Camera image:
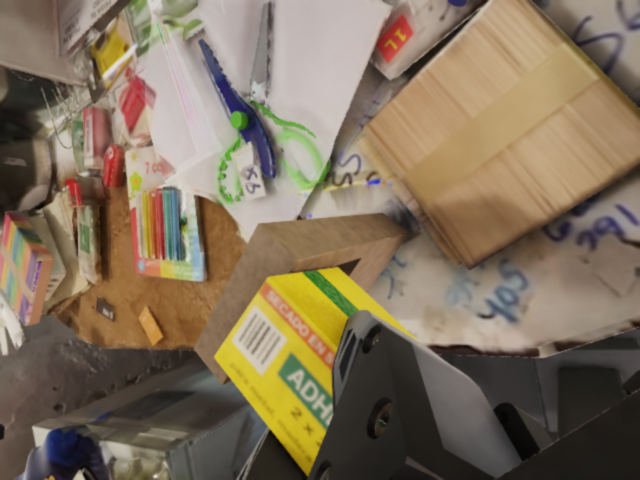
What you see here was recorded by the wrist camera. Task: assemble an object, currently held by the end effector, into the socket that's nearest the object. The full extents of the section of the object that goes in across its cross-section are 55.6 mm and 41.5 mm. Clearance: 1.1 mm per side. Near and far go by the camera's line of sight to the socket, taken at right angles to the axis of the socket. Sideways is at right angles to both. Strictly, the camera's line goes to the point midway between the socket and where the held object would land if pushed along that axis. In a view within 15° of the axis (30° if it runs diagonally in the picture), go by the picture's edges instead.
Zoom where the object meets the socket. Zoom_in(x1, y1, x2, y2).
zoom_in(70, 120, 420, 470)
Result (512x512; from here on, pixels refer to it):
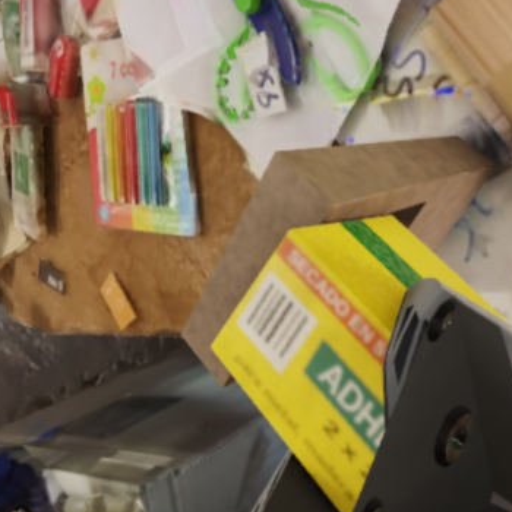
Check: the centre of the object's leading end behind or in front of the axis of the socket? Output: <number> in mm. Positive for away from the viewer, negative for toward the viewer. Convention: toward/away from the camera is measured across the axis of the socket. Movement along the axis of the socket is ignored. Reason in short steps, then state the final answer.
Leading end at (309, 271), socket at (358, 260)
Gap along the axis ≈ 1.0 mm
Pushed straight in, it lands at (306, 269)
Its miss has a component of 30.1 px toward the viewer
Scale that way ≈ 0.95 px/mm
Offset = 30.1 / 0.95 = 31.7 mm
So: -31.7
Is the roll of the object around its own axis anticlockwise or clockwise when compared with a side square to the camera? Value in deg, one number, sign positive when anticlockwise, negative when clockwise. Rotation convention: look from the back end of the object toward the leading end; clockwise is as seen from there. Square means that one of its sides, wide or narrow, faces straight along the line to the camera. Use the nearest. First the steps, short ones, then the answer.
Across its leading end, its midline runs from (275, 322) to (345, 217)
Square to the camera, that would run from (257, 323) to (358, 222)
So it's rolled about 30° anticlockwise
So: 30
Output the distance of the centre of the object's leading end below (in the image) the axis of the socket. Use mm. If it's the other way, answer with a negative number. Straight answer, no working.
13.6
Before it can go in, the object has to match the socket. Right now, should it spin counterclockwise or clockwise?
counterclockwise
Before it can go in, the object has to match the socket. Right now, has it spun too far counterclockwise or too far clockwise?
clockwise
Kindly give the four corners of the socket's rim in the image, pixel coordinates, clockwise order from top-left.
(339, 228), (426, 201), (371, 282), (277, 329)
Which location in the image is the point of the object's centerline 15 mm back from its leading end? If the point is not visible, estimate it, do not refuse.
(344, 307)
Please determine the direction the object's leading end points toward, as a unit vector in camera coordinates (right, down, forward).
[-0.70, -0.60, 0.38]
